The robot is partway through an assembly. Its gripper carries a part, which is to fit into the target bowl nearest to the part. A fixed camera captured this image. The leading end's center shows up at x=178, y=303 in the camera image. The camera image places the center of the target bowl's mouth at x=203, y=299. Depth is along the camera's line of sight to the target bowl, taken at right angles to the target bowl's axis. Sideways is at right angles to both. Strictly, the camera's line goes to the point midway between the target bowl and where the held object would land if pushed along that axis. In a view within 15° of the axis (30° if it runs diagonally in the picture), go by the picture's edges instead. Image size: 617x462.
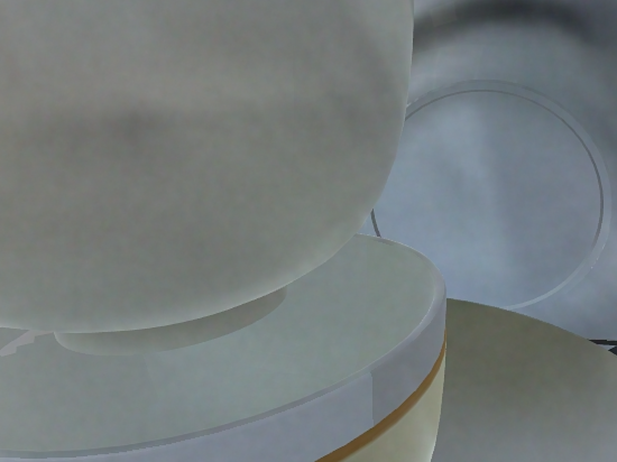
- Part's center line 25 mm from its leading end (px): x=161, y=194
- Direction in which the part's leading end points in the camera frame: [0.09, 0.98, 0.18]
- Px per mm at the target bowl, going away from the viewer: 1.5
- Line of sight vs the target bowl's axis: 69°
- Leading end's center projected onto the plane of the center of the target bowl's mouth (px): x=179, y=312
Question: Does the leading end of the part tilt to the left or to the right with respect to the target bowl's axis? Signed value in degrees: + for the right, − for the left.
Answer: -1
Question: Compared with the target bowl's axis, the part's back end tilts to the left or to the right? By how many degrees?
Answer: Right, 1°
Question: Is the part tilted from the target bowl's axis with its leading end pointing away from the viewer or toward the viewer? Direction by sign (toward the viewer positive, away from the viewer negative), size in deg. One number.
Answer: 1
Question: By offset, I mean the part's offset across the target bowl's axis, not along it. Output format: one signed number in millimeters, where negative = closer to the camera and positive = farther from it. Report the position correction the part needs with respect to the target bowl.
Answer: 5
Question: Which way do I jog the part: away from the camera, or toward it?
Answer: away
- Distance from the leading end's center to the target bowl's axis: 7 mm
